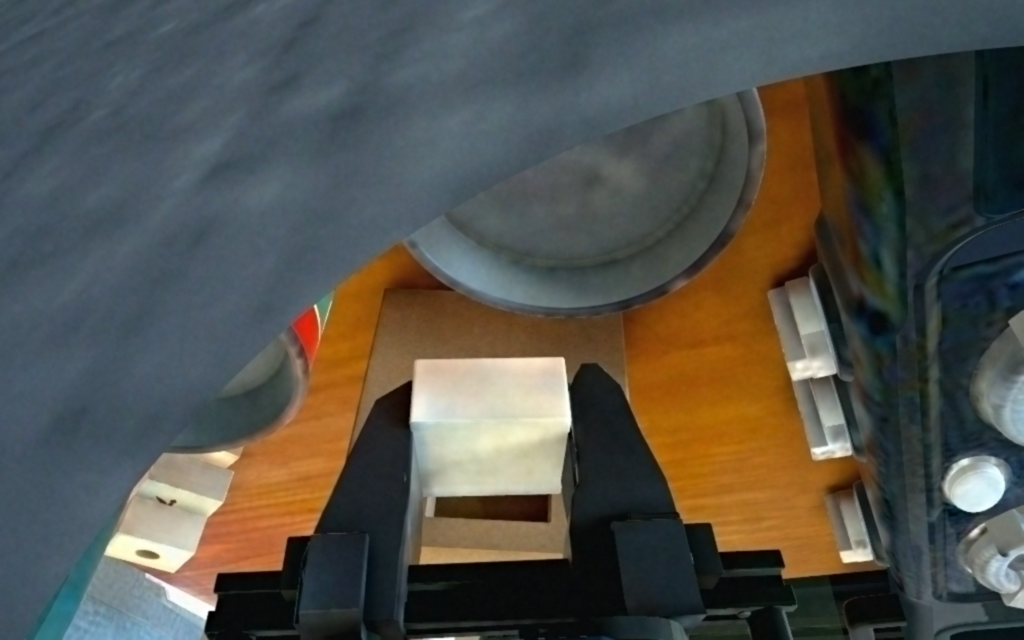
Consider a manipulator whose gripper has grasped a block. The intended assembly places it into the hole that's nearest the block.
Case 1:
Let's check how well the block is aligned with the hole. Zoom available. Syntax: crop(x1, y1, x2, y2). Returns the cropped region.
crop(300, 350, 590, 640)
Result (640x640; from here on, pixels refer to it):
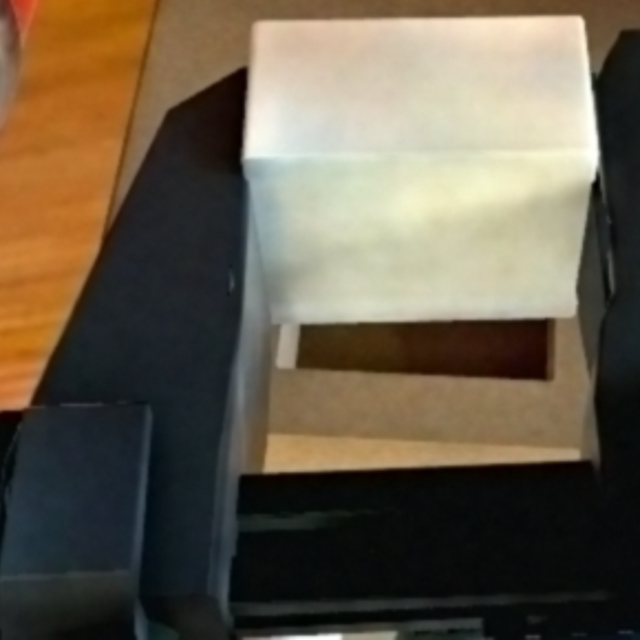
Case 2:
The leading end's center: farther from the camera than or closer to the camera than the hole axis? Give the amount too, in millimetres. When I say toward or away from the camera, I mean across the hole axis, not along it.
5.6 mm closer
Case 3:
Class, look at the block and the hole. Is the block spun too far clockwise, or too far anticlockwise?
anticlockwise
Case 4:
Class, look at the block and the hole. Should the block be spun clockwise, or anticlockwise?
clockwise
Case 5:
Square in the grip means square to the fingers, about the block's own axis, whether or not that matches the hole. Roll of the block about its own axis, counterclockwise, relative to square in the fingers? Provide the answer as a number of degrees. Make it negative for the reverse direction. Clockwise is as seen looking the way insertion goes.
-1
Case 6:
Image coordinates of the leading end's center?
(421, 254)
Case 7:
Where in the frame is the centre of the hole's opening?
(419, 308)
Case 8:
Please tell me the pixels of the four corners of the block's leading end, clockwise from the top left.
(275, 193), (564, 187), (576, 319), (267, 326)
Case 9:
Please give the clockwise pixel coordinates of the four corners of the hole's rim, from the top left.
(292, 239), (555, 252), (554, 381), (275, 367)
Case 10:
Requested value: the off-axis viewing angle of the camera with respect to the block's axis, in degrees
30
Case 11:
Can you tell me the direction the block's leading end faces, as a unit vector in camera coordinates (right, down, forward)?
[-0.02, 0.67, 0.74]
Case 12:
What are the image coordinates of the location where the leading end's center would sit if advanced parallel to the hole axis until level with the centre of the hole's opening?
(422, 353)
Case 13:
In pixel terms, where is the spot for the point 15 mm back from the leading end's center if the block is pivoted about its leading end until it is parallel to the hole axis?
(420, 175)
